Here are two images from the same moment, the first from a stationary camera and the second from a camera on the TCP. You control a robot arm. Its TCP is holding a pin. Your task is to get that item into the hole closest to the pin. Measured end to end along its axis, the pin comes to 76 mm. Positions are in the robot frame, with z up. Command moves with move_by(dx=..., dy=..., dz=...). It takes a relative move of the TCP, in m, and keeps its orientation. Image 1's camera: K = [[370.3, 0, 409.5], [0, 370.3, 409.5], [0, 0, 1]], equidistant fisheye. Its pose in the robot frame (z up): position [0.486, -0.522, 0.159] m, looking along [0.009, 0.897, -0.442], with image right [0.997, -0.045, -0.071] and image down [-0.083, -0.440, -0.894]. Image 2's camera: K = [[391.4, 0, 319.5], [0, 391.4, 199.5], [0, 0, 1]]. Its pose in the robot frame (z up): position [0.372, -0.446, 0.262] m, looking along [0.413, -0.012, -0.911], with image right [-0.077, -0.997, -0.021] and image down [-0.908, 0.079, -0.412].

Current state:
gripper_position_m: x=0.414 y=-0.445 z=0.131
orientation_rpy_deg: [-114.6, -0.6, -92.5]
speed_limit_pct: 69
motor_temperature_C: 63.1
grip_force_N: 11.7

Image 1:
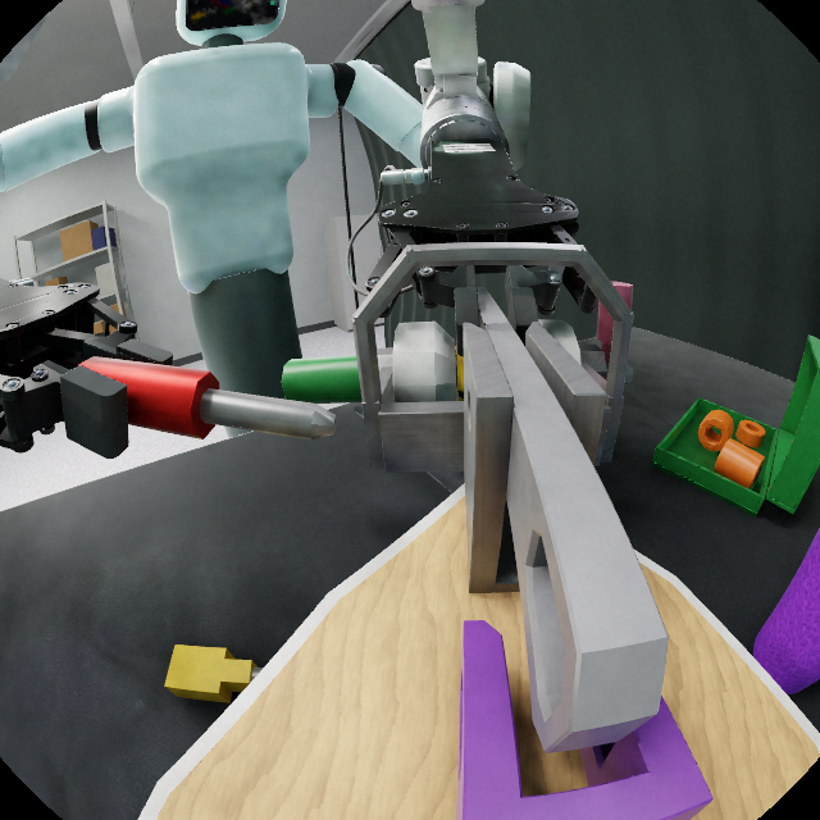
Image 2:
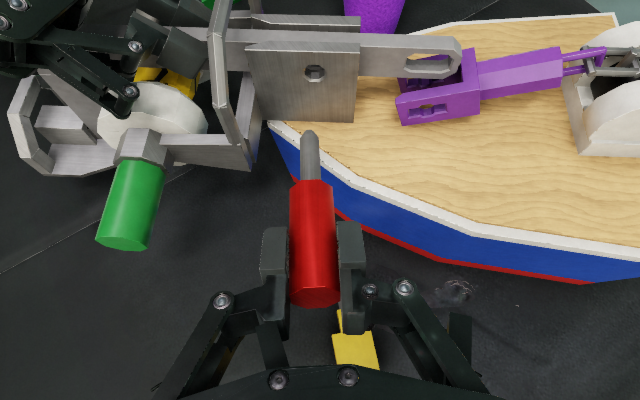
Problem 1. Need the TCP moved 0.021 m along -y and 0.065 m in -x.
move_by(dx=-0.065, dy=-0.021, dz=0.000)

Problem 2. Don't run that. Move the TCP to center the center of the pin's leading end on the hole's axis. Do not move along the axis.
move_by(dx=0.000, dy=0.000, dz=0.002)
